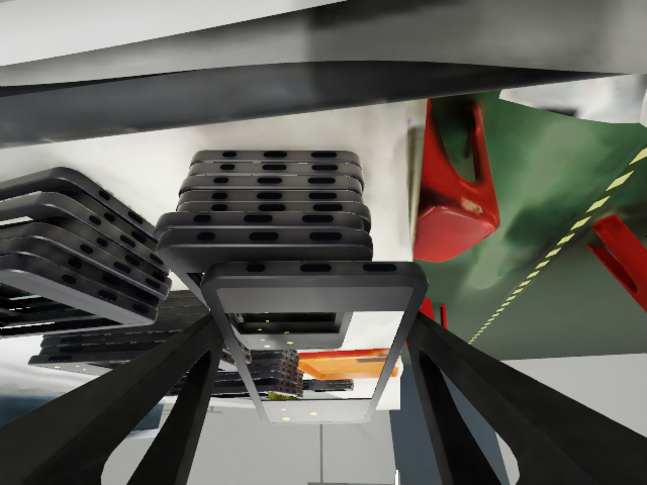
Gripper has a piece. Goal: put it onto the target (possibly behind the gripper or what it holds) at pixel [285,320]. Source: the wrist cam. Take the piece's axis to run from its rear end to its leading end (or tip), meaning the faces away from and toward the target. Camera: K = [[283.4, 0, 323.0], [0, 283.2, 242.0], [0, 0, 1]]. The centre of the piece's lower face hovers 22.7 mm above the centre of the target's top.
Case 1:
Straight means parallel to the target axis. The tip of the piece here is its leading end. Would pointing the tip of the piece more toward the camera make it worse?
No
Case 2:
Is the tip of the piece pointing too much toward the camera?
No
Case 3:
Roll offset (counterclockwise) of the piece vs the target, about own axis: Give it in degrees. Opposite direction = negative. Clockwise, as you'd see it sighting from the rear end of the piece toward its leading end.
0
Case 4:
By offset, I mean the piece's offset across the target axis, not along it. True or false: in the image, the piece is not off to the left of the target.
True
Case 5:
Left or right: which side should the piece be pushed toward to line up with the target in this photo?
left
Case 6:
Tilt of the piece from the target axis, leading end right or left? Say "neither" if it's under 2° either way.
neither
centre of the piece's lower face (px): [316, 362]
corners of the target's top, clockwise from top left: [143, 245], [379, 244], [341, 349], [247, 350]
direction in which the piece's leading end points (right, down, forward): [-0.02, -0.69, 0.72]
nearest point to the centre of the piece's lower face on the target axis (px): [283, 362]
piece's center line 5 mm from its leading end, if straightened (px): [316, 372]
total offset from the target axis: 17.5 mm
